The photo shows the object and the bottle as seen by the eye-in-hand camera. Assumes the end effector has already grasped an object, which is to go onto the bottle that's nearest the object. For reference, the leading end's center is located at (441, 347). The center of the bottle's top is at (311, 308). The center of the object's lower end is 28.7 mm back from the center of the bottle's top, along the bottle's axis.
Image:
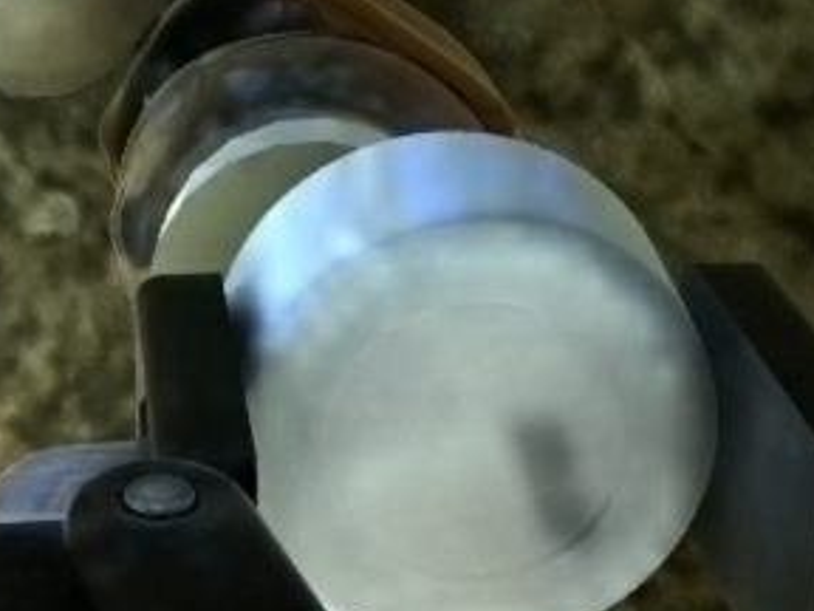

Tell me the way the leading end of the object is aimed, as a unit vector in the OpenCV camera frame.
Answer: [0.02, -0.32, 0.95]

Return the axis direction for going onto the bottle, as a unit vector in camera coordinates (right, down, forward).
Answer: [0.11, -0.16, 0.98]

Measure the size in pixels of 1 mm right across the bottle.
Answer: 9.6

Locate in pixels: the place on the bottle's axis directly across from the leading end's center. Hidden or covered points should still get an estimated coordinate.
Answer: (311, 385)

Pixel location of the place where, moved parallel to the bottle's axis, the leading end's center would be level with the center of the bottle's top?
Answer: (423, 275)

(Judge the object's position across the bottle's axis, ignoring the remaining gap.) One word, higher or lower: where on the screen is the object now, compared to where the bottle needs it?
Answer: higher

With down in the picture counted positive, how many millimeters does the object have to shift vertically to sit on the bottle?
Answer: 4 mm

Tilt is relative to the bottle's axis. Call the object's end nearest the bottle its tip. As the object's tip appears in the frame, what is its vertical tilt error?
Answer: Tip tilted up

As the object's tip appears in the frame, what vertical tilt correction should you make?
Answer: Tip tilted down

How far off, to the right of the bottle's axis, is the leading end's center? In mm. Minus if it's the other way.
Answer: 12

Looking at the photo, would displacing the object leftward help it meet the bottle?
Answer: Yes

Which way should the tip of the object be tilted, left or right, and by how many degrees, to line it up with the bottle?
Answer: Right, 5 degrees

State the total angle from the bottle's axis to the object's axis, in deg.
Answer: 10
